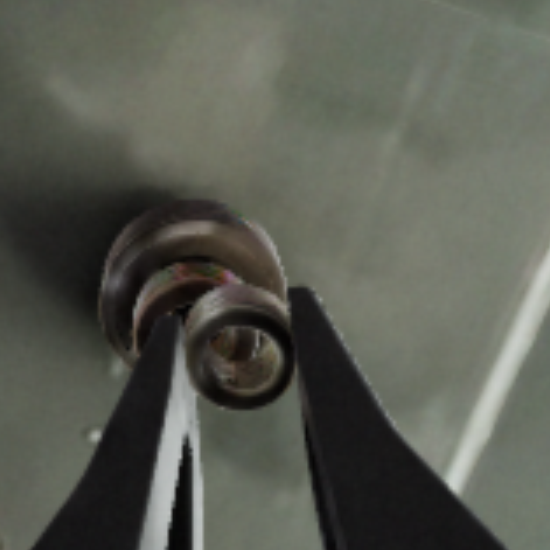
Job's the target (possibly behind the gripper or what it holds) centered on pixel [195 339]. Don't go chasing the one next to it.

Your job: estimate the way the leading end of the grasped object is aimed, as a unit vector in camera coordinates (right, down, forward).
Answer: [0.05, -0.26, 0.96]
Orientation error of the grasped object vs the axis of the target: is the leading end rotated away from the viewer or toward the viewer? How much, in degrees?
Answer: away, 1 degree
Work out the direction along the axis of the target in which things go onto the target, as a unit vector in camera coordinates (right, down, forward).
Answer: [-0.02, -0.27, 0.96]
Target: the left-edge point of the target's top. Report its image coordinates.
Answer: (132, 345)
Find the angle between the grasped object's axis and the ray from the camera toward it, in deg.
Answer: 27 degrees
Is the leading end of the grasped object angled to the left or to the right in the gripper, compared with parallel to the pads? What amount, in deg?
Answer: 0 degrees
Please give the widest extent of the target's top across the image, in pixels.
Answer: 127 px
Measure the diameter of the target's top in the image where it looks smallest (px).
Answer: 113 px
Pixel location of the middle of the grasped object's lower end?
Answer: (239, 331)
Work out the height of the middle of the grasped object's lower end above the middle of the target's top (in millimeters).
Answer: 2.2 mm
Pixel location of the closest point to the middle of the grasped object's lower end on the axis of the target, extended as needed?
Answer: (196, 346)
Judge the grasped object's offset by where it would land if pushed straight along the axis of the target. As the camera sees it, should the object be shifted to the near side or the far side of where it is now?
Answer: the far side
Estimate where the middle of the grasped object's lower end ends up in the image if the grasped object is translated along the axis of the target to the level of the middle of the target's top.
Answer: (238, 324)
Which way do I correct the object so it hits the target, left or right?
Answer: left
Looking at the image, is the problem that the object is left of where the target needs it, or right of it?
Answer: It's right of it.
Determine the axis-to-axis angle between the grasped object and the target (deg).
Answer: 4 degrees
